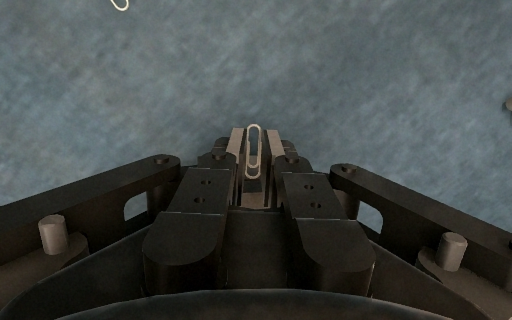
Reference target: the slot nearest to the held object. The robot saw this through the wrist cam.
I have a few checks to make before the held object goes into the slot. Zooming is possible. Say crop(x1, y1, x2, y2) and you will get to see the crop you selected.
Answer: crop(200, 120, 300, 220)
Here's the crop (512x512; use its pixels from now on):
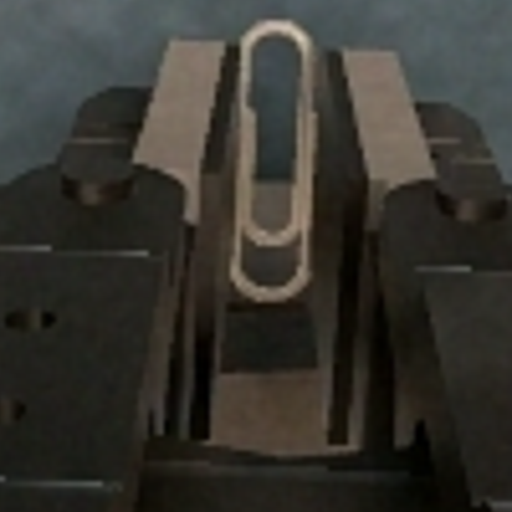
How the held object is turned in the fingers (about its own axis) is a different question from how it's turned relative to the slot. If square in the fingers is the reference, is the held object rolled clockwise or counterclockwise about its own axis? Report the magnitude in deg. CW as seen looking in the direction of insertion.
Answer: Unclear from this view: probably between 22 deg clockwise and 7 deg counterclockwise. I'd look again from closer, or from another side.
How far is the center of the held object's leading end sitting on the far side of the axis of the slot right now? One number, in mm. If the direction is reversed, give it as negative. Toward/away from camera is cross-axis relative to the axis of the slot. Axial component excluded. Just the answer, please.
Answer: -4.0
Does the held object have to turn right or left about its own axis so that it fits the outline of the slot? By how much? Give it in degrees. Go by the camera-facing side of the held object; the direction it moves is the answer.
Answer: Can't tell exactly from this view: probably between 2 deg right and 32 deg right. A closer look or another angle would help.
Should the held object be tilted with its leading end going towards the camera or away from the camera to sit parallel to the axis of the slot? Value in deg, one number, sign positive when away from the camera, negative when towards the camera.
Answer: 0
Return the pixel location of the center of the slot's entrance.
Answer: (266, 306)
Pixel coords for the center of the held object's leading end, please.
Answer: (267, 300)
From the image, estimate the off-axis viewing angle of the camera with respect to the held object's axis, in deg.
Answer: 65 deg
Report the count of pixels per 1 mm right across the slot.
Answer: 9.8
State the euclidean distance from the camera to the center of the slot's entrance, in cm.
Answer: 16.4 cm
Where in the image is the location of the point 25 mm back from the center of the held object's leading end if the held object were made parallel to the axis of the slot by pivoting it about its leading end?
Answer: (281, 58)
